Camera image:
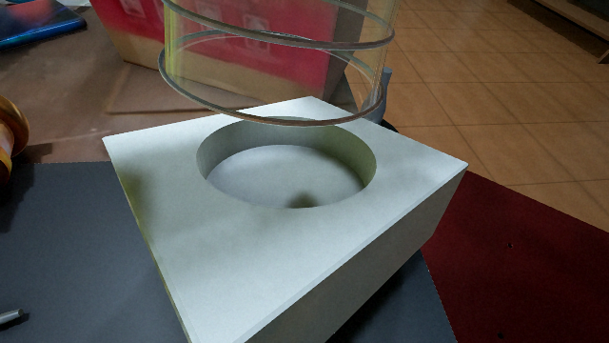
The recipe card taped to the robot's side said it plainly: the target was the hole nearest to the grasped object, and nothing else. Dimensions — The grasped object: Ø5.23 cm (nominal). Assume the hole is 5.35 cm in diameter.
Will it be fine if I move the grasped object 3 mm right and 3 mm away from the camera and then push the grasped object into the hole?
No. Tilt the grasped object's back end 4.7 degrees left and 8.8 degrees away from the camera, pivoting on its leading end. Then make that move, and slide it straight in.
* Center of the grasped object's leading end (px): (278, 70)
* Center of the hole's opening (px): (288, 149)
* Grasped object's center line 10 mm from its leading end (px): (283, 25)
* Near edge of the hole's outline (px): (289, 208)
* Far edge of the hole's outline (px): (288, 116)
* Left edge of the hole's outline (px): (199, 145)
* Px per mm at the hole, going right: 3.2
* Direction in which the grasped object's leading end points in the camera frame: [-0.16, 0.73, 0.67]
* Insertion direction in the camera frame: [-0.08, 0.83, 0.56]
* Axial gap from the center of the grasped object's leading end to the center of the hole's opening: 24 mm
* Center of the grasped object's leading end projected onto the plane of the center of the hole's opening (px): (277, 153)
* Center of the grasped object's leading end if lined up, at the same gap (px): (292, 68)
